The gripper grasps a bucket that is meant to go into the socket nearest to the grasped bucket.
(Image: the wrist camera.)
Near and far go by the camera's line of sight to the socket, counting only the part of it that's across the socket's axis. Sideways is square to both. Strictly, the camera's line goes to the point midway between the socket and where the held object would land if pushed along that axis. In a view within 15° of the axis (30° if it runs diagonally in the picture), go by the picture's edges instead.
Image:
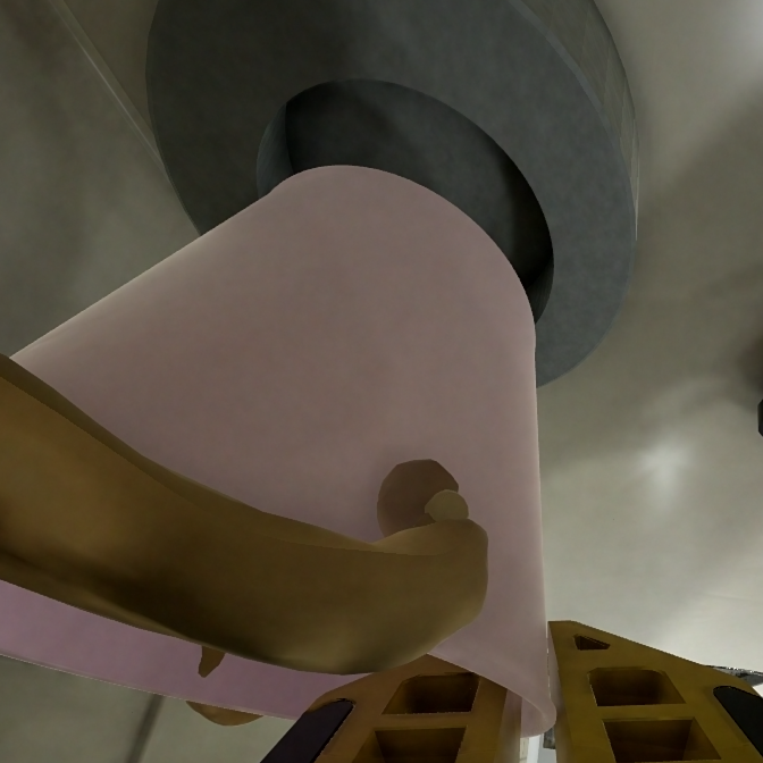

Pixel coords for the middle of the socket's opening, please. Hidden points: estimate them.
(413, 257)

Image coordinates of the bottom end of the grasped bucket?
(400, 324)

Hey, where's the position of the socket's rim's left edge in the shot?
(256, 180)

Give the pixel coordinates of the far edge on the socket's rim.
(388, 346)

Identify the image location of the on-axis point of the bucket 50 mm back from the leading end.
(334, 481)

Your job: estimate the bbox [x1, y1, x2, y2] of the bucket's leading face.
[250, 162, 536, 421]

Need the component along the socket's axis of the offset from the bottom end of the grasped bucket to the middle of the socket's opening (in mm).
25 mm

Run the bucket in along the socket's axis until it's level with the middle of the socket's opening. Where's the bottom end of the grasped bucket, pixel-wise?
(419, 254)

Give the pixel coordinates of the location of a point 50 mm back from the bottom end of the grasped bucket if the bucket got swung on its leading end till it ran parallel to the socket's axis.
(351, 497)

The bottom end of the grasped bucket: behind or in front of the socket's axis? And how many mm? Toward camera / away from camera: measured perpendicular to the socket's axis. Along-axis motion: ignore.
in front, 2 mm

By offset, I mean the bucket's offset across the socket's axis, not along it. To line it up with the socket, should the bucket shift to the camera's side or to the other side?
the other side

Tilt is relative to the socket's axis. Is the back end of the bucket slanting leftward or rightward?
It slants leftward.

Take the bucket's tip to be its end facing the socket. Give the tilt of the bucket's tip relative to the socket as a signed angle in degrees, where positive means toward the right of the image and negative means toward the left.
+4.4°

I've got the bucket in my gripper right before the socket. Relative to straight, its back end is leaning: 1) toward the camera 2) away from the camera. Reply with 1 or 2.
1

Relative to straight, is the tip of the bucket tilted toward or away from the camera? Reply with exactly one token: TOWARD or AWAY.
AWAY
